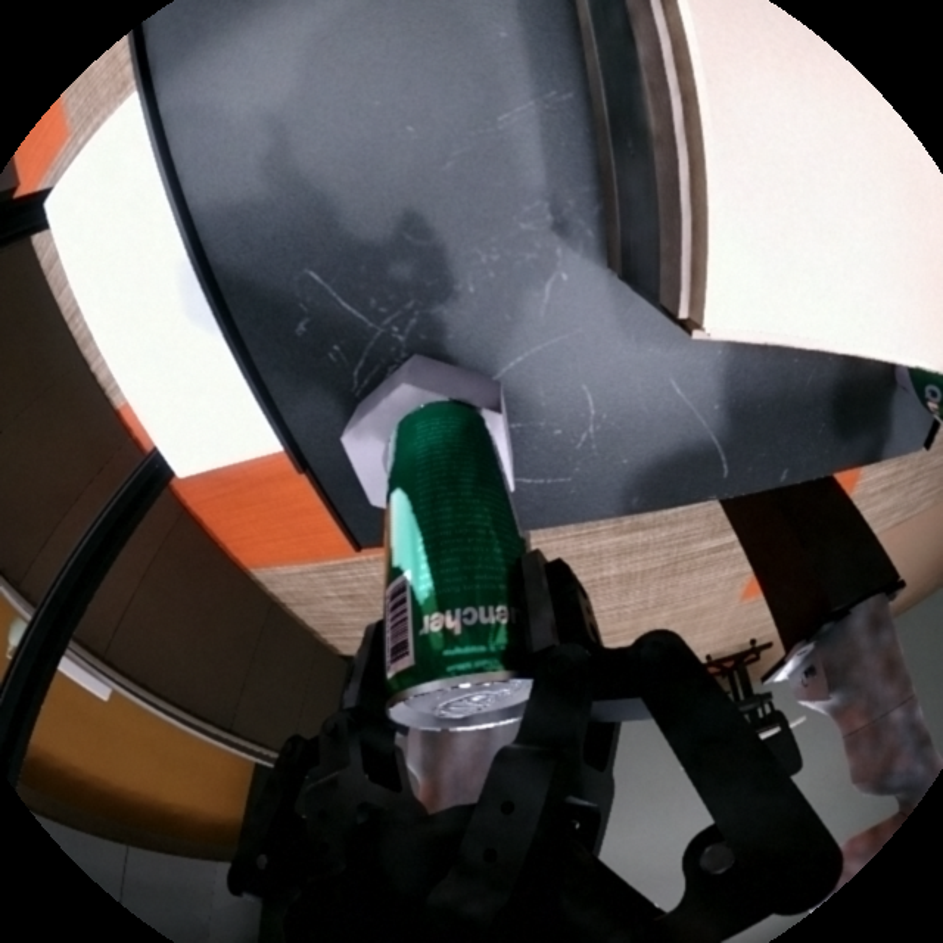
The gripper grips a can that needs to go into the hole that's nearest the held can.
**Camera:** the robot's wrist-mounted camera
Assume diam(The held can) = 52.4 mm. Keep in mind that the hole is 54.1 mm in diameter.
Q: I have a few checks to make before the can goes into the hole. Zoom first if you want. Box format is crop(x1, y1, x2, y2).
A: crop(190, 320, 690, 820)
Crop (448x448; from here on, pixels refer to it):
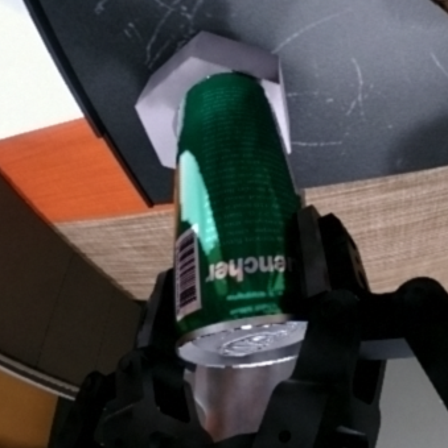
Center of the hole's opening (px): (213, 130)
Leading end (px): (225, 107)
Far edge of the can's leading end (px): (219, 138)
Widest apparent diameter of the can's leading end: 82 px
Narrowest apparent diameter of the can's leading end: 67 px
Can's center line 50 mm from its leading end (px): (232, 169)
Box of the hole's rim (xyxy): [172, 94, 256, 160]
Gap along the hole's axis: 9 mm
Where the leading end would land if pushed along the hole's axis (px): (226, 98)
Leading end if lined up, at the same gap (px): (211, 139)
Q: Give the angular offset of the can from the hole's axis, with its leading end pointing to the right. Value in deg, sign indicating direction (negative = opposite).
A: -9.9
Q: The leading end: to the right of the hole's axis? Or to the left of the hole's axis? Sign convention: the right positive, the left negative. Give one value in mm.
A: 4
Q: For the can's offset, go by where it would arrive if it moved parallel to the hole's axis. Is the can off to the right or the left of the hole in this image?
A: The right
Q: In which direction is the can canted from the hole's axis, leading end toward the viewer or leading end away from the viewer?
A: Away
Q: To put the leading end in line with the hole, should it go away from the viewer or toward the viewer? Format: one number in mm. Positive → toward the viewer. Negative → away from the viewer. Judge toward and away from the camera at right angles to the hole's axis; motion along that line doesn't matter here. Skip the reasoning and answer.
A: -26
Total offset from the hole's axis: 26 mm
